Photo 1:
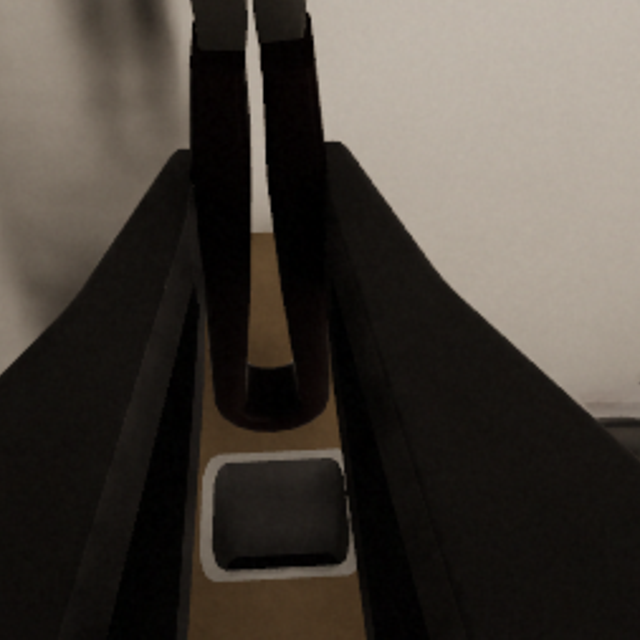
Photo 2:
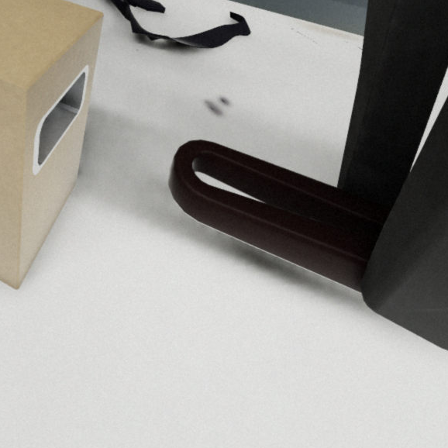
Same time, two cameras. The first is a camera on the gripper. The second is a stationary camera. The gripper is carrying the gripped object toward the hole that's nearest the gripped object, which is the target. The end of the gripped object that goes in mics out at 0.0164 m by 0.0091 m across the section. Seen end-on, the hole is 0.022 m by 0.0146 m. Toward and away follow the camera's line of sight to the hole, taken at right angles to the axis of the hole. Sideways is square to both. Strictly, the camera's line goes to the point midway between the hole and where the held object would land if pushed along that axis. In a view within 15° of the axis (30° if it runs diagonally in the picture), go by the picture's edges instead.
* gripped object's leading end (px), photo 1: (273, 407)
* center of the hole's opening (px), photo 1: (280, 511)
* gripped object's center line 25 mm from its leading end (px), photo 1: (267, 308)
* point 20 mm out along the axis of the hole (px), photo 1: (277, 448)
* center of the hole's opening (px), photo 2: (63, 115)
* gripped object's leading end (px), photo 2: (170, 164)
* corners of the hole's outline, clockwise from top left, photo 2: (86, 68), (80, 108), (37, 170), (40, 124)
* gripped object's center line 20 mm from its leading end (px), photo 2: (260, 201)
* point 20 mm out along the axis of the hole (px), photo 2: (140, 147)
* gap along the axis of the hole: 27.7 mm
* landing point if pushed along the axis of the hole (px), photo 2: (63, 120)
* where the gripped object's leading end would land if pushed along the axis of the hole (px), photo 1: (277, 497)
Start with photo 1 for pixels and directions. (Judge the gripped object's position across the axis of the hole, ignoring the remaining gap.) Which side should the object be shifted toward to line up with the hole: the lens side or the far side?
the lens side
